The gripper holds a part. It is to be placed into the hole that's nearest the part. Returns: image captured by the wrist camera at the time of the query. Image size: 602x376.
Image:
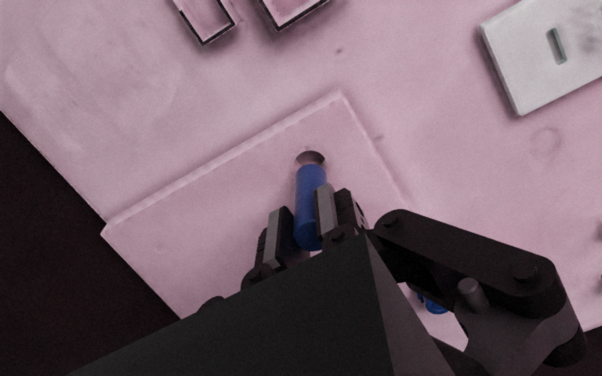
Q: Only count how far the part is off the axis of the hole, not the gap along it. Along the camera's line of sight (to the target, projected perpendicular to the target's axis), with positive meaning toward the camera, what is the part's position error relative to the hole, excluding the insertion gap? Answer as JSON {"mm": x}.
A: {"mm": -2}
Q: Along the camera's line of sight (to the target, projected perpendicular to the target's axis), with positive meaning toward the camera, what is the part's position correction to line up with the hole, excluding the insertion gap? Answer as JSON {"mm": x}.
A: {"mm": 2}
